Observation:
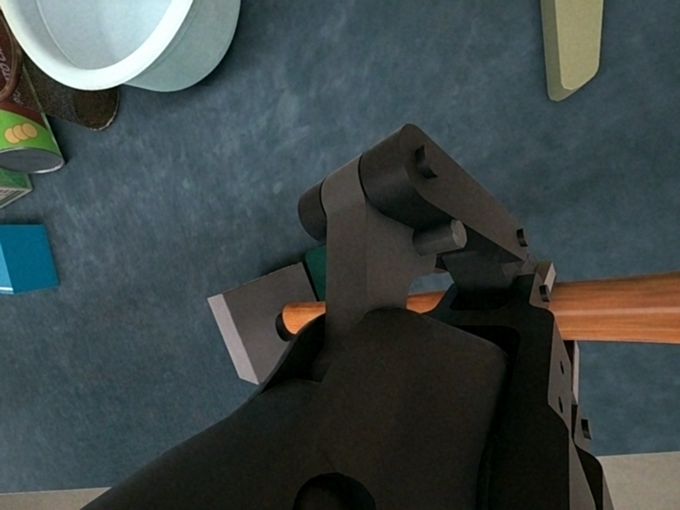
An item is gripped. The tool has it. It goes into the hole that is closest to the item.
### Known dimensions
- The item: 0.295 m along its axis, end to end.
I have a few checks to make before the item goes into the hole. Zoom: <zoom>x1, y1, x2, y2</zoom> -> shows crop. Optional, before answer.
<zoom>230, 280, 330, 380</zoom>
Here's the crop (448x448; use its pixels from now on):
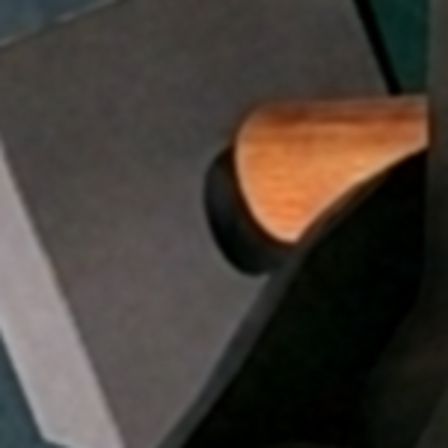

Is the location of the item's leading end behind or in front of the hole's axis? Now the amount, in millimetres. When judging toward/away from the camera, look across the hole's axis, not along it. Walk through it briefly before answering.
Leading end at [278, 171], hole at [250, 209]
Gap along the axis ≈ 19.1 mm
Pushed straight in, it lands at [233, 174]
Its miss has a component of 17.4 px toward the viewer
Scale that way ≈ 4.02 px/mm
Offset = 17.4 / 4.02 = 4.3 mm
Answer: in front, 4.3 mm

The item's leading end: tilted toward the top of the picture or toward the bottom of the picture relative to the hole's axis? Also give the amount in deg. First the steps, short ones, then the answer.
Leading end at [278, 171]
20 mm back along its center line: [333, 169]
If it were straight, that would be at [331, 168]
The difference has a component of 0.9 px toward the bottom of the picture
At about 5.25 px/mm, that's 0.9 / 5.25 = 0.2 mm
Its back end leans asin(0.2 / 20) = 1° that way, so its leading end points toward the top of the picture
Answer: up, 1°

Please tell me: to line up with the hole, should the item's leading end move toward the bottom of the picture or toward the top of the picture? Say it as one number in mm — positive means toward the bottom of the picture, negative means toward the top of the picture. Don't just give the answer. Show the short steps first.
Leading end at [278, 171], hole at [250, 209]
Gap along the axis ≈ 19.1 mm
Pushed straight in, it lands at [233, 174]
Its miss has a component of 35.9 px toward the top of the picture
Scale that way ≈ 4.68 px/mm
Offset = 35.9 / 4.68 = 7.7 mm
Answer: +7.7
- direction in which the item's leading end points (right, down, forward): [-0.67, 0.20, 0.71]
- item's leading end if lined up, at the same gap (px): [296, 208]
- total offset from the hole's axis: 8.8 mm
